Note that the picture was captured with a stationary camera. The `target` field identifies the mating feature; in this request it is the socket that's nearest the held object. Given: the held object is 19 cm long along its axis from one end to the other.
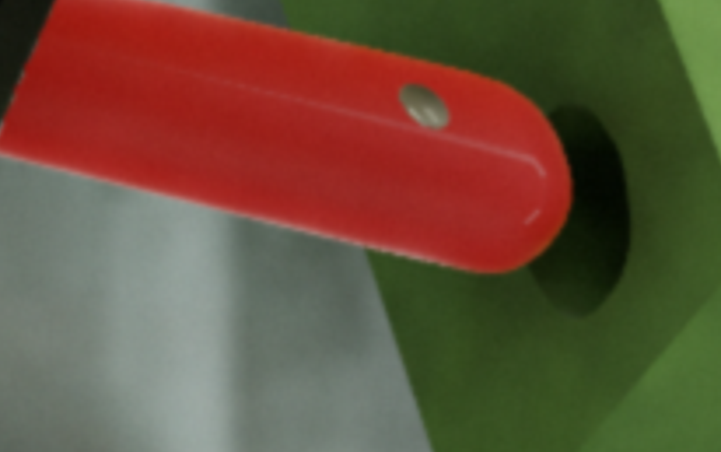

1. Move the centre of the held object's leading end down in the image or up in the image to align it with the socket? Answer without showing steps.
Down

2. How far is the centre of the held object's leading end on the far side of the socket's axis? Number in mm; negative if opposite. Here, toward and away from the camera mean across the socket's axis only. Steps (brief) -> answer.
Leading end at [554, 191], socket at [573, 210]
Gap along the axis ≈ 3.3 mm
Pushed straight in, it lands at [587, 199]
Its miss has a component of 10.7 px towards the camera
Scale that way ≈ 7.13 px/mm
Offset = 10.7 / 7.13 = 1.5 mm
=> -1.5

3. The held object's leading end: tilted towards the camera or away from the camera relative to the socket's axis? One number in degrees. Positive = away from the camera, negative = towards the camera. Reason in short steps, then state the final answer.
Leading end at [554, 191]
30 mm back along its center line: [245, 117]
If it were straight, that would be at [244, 116]
The difference has a component of 0.8 px towards the camera
At about 6.77 px/mm, that's 0.8 / 6.77 = 0.1 mm
Its back end leans asin(0.1 / 30) = 0° that way
=> 0
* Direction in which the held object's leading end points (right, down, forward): [0.84, 0.17, 0.51]
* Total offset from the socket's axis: 1.9 mm
